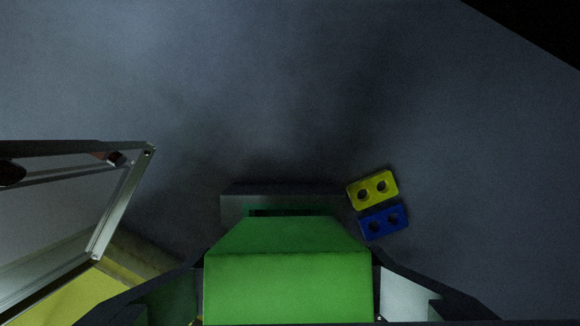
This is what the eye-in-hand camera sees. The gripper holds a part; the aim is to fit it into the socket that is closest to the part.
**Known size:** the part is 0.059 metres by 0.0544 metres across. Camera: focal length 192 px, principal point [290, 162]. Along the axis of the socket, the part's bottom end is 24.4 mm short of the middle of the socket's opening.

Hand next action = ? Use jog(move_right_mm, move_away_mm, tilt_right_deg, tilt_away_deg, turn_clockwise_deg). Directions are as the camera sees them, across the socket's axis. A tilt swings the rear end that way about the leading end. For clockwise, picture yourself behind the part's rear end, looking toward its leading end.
jog(-0.1, 3.8, 0, 11, 1)

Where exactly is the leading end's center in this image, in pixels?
[288, 258]

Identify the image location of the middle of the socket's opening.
[287, 243]

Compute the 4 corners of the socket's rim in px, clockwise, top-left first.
[248, 209], [326, 209], [324, 275], [250, 276]

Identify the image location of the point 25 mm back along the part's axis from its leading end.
[288, 278]

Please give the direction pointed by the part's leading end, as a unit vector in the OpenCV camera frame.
[-0.01, 0.07, 1.00]

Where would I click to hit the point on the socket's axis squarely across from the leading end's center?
[288, 263]

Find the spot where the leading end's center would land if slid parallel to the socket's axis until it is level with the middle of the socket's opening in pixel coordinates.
[287, 238]
